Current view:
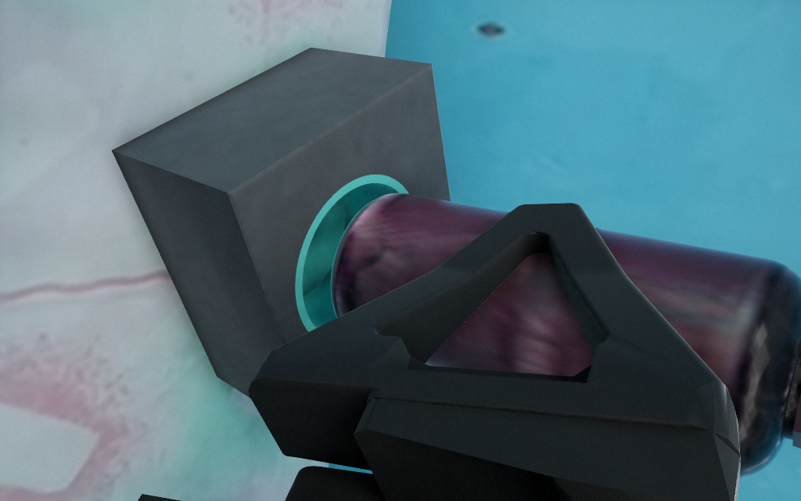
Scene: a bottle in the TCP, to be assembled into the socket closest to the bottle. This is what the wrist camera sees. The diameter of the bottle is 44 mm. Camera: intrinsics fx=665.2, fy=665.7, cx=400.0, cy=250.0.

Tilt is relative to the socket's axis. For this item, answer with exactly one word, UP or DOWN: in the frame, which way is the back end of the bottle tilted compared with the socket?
UP

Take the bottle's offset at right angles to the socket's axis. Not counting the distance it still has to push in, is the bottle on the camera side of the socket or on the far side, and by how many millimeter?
On the far side, 3 mm.
